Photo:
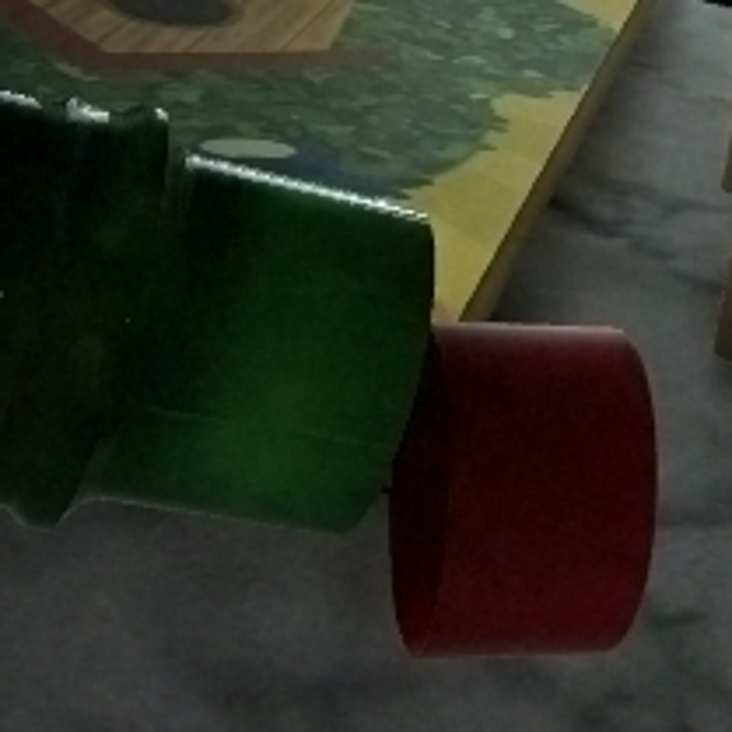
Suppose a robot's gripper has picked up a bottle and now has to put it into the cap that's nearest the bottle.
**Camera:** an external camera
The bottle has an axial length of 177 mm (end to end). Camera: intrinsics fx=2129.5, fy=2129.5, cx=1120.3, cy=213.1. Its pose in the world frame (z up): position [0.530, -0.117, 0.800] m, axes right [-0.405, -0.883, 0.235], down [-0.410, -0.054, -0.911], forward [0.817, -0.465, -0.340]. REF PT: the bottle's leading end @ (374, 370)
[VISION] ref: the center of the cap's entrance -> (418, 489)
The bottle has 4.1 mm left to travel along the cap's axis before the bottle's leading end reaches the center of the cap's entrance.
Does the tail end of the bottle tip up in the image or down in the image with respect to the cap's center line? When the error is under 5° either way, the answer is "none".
up

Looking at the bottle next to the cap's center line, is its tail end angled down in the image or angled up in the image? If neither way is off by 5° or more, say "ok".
up

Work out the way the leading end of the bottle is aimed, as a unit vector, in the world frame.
[0.00, -0.98, -0.21]

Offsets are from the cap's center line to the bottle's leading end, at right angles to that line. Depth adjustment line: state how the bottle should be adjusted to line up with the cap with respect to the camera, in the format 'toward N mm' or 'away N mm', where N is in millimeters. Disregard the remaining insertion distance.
away 5.3 mm

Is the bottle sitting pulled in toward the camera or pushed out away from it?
Pulled in toward the camera, 5.3 mm.

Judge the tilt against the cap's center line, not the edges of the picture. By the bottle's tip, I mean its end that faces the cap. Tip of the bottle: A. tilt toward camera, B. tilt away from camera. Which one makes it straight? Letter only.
A

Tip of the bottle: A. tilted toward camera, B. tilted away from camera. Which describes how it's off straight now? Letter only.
B

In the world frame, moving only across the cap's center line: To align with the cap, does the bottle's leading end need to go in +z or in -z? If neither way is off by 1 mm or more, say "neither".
-z

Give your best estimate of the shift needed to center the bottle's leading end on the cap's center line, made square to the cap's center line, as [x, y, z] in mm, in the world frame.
[0.7, 0.0, -9.6]

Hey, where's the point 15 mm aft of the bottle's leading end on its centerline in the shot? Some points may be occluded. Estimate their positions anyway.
(136, 322)

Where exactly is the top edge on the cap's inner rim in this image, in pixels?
(425, 326)

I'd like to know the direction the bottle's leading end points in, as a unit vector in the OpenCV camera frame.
[0.81, 0.24, 0.53]

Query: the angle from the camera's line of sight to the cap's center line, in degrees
80

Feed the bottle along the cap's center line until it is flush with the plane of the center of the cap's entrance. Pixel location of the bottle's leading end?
(437, 371)

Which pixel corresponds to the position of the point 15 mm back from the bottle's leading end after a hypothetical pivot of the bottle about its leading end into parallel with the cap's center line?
(127, 365)
